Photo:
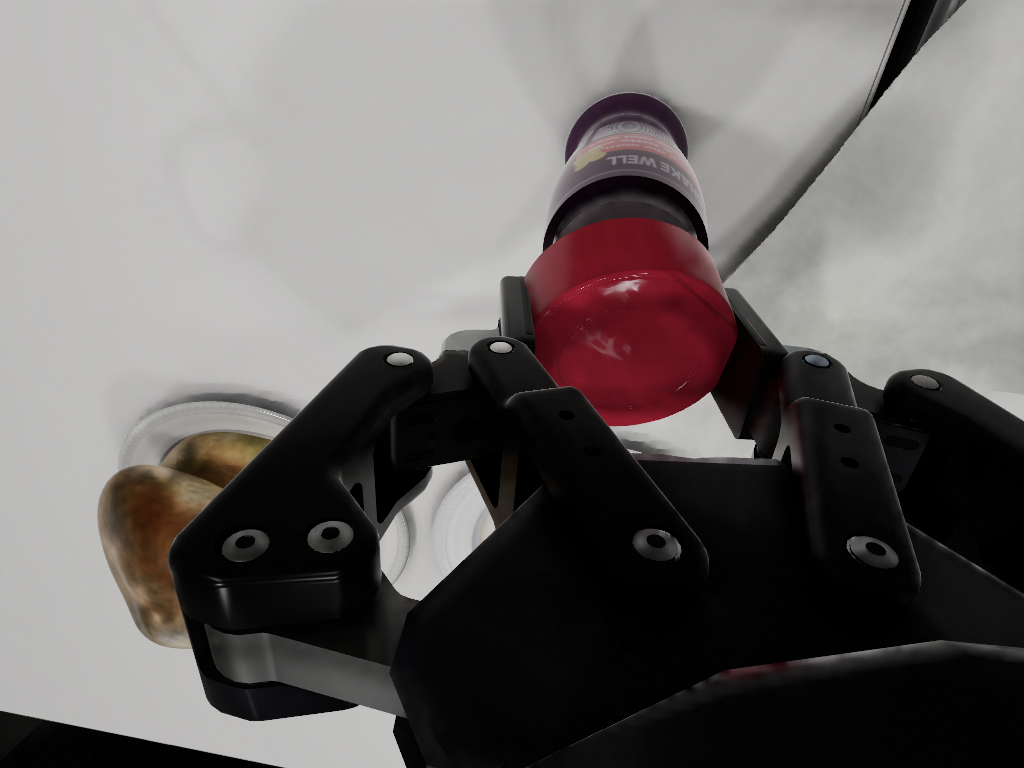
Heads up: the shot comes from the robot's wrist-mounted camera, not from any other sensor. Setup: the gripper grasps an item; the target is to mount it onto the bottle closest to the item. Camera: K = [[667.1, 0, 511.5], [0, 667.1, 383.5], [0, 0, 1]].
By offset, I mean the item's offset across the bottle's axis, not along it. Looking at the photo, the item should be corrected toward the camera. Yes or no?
No
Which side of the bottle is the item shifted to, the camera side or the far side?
The camera side, 3 mm.
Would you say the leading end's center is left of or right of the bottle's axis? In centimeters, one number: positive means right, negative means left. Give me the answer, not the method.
-0.1
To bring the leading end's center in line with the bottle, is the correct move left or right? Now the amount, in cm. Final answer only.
right, 0.1 cm
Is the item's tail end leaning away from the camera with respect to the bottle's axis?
yes
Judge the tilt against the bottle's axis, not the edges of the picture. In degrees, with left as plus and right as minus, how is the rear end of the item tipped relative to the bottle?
-8°
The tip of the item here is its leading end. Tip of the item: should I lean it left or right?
Right.
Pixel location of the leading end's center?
[617, 302]
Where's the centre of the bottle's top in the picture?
[623, 274]
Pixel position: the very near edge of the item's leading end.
[622, 216]
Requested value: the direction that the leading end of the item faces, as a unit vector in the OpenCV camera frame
[-0.02, -0.73, 0.68]
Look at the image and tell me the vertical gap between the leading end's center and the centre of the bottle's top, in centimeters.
2.1 cm
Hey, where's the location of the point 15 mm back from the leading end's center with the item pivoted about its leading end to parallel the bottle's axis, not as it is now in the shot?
[616, 333]
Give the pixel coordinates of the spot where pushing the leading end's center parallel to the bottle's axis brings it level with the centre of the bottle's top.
[618, 265]
